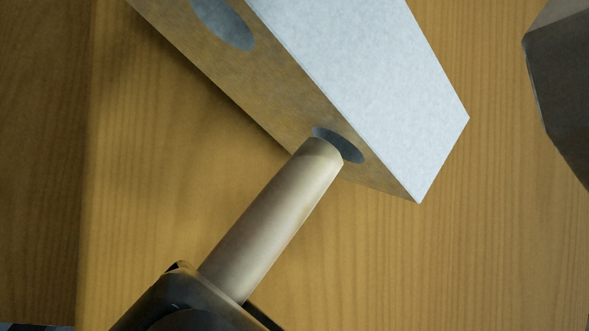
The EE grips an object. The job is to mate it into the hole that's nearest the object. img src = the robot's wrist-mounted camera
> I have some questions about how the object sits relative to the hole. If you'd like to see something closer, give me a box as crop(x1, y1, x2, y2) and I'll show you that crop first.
crop(160, 80, 400, 320)
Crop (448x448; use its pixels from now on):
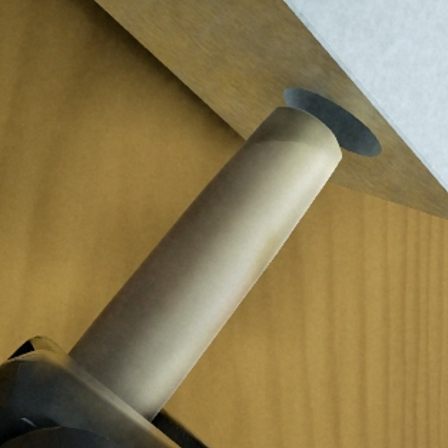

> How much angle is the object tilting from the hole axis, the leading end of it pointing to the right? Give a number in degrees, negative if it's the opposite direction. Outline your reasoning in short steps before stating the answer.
Leading end at [314, 125]
50 mm back along its center line: [116, 378]
If it were straight, that would be at [137, 392]
The difference has a component of 25.2 px to the left
At about 6.71 px/mm, that's 25.2 / 6.71 = 3.8 mm
Its back end leans asin(3.8 / 50) = 4° that way, so its leading end points to the right
Answer: +4
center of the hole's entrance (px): [331, 123]
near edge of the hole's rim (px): [342, 107]
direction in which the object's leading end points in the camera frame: [0.61, -0.76, 0.21]
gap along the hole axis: 1.9 mm
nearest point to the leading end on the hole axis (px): [325, 132]
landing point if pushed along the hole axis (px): [320, 115]
